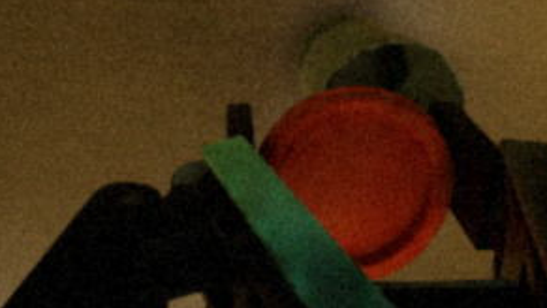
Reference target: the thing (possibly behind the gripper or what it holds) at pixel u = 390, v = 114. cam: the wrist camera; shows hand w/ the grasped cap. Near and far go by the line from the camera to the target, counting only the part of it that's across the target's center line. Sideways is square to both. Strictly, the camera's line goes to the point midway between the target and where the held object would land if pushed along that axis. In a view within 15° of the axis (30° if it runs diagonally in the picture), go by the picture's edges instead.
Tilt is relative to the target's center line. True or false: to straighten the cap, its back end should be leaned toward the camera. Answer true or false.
false
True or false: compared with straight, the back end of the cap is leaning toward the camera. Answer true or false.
true
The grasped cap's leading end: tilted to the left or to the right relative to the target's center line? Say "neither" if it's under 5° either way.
neither
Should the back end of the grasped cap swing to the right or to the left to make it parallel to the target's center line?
Left
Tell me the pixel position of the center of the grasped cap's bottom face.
[350, 180]
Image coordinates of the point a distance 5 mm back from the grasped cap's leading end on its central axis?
[354, 189]
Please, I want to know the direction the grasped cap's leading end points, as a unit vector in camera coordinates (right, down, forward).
[-0.05, -0.18, 0.98]
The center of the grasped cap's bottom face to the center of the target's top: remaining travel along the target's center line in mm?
24.7 mm
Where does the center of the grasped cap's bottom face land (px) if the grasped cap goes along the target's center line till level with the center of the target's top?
[331, 140]
